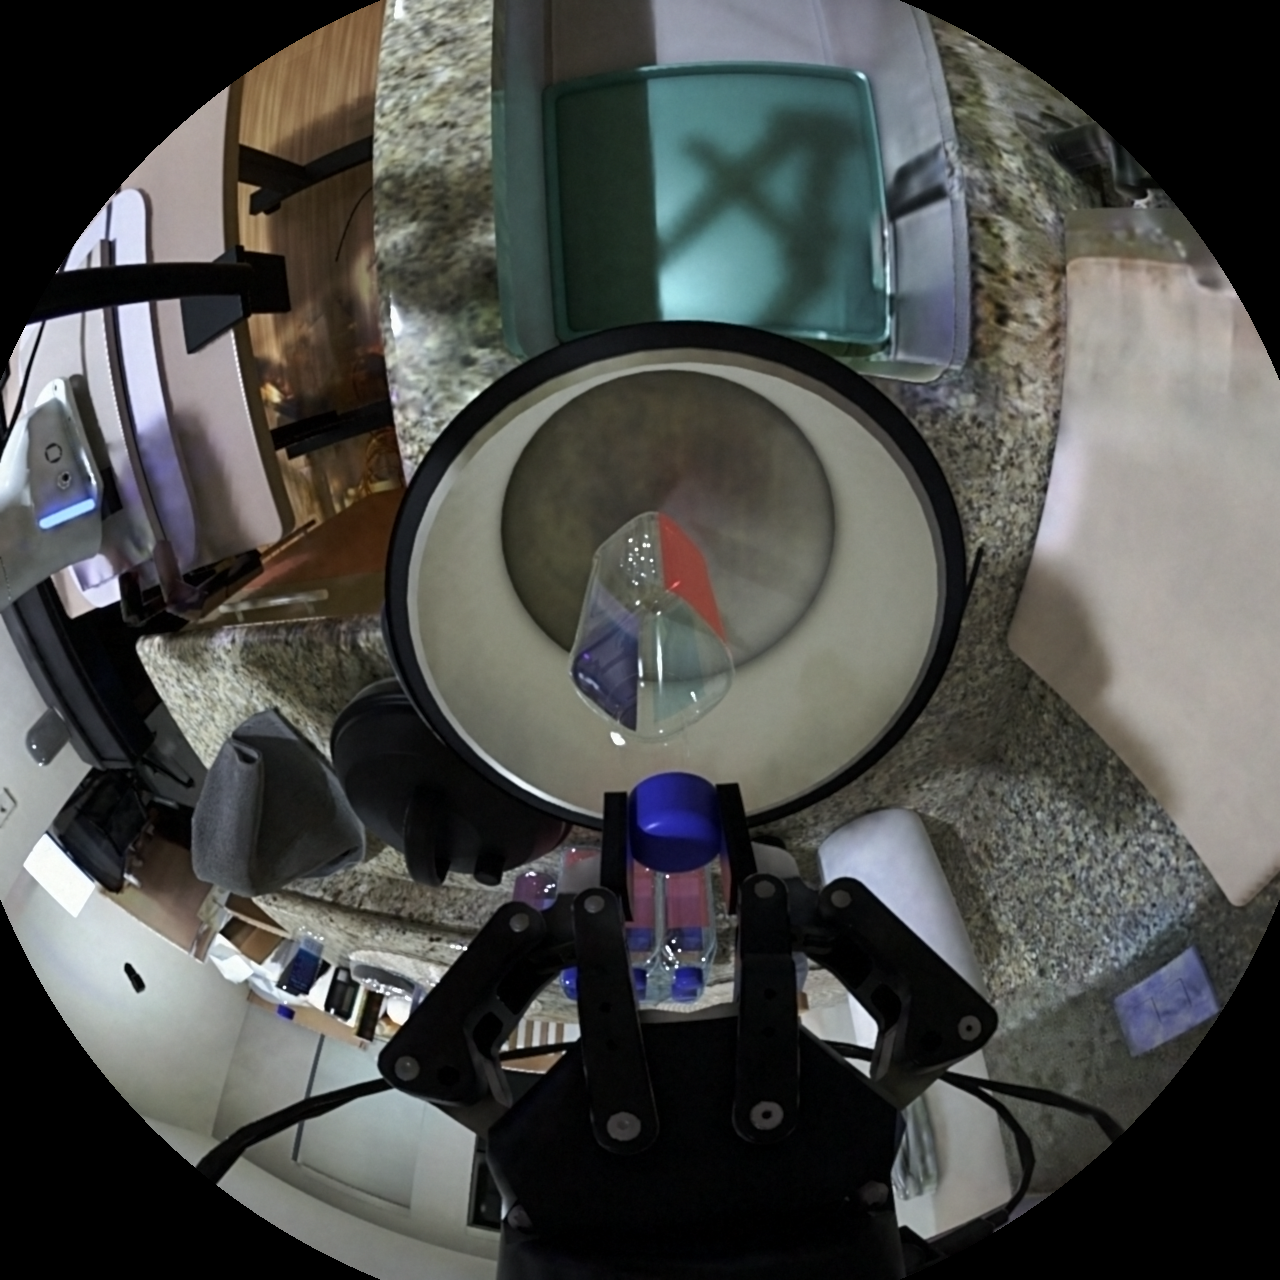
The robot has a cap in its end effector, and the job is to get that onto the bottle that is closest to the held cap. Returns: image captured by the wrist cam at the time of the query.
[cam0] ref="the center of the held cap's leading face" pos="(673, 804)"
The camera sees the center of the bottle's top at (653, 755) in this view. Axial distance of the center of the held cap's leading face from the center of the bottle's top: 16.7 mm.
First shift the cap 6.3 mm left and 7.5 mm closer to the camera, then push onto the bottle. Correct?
Not yet. Tilt the cap's back end 6 deg farther from the camera, pivoting on its leading end. Then make that move, and guide it straight on.
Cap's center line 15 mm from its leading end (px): (675, 839)
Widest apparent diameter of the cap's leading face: 93 px
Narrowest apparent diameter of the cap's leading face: 62 px
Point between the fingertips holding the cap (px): (672, 806)
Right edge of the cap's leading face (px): (720, 802)
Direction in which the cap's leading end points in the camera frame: [0.02, -0.46, 0.89]
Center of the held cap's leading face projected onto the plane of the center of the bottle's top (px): (671, 768)
